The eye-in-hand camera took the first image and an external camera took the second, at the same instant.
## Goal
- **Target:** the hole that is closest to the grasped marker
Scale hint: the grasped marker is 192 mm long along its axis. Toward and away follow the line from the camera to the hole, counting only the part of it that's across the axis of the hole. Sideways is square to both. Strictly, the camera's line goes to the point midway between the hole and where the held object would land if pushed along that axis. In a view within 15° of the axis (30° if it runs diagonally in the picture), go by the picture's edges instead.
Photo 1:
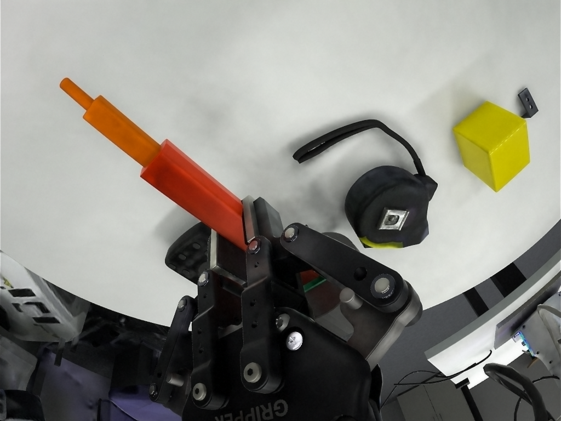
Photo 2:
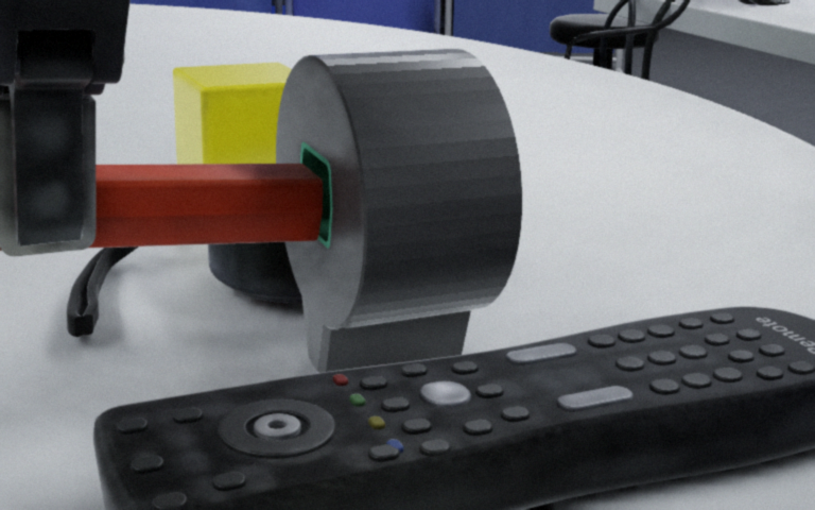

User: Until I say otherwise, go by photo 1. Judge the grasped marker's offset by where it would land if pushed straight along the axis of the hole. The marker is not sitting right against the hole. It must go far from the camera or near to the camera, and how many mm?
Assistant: Near to the camera, by 2.1 mm.
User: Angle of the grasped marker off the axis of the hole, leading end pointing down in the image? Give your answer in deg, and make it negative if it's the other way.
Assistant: -3
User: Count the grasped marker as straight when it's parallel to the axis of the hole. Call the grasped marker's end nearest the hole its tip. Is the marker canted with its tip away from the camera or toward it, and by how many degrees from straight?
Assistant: Tip away from the camera, 4°
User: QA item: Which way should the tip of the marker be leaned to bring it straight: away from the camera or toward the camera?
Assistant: The tip should be leaned 4° toward the camera.
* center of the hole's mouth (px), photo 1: (312, 273)
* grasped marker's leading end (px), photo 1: (307, 272)
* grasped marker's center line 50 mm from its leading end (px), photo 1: (263, 241)
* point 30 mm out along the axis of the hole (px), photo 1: (288, 253)
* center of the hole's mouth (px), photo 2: (315, 194)
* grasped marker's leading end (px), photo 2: (310, 201)
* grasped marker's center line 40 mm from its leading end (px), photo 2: (160, 204)
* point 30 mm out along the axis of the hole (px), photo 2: (205, 204)
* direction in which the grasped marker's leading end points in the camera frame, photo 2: [0.91, -0.04, 0.42]
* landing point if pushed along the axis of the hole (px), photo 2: (318, 200)
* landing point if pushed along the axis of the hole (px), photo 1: (308, 274)
